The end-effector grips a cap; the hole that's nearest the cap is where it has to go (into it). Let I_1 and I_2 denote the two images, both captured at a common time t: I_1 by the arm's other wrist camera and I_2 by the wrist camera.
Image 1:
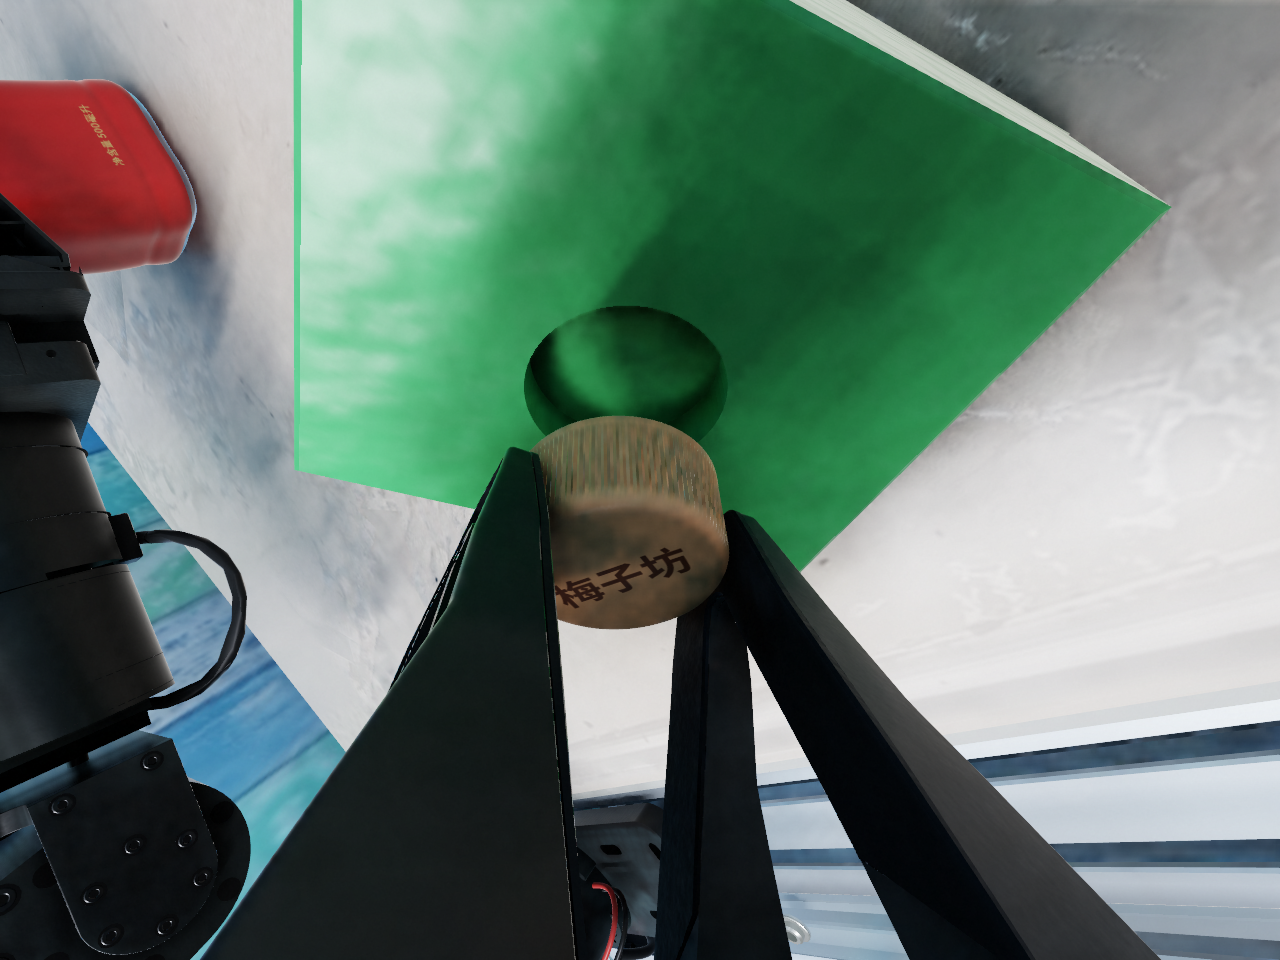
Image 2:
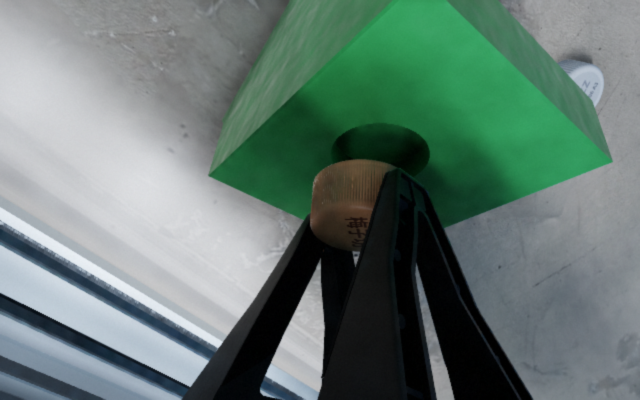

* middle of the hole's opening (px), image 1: [626, 395]
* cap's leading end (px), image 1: [616, 492]
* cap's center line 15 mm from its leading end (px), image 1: [619, 574]
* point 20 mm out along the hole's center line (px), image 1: [628, 488]
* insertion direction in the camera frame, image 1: [-0.03, -0.73, 0.68]
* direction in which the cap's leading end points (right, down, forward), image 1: [-0.05, -0.71, 0.70]
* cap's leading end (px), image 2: [362, 188]
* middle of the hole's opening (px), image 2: [379, 156]
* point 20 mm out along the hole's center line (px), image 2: [377, 208]
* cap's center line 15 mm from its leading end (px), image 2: [360, 232]
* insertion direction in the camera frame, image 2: [0.10, -0.84, 0.53]
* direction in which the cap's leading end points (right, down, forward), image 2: [0.08, -0.86, 0.51]
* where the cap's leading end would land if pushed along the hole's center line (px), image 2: [364, 149]
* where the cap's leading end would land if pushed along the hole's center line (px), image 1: [616, 424]

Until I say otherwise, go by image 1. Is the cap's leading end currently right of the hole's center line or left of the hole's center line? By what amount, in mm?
left, 2 mm

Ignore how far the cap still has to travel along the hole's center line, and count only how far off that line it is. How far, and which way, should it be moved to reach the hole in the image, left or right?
2 mm right

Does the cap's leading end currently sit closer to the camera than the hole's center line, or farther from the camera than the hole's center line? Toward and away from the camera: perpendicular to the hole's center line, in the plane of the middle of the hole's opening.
farther

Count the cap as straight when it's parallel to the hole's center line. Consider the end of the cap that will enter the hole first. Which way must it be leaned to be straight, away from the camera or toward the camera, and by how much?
Toward the camera, 1.6°

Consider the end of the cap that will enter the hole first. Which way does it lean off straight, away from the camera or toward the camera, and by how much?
Away from the camera, 1.6°

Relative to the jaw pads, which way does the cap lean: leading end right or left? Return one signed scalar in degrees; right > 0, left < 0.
-0.4
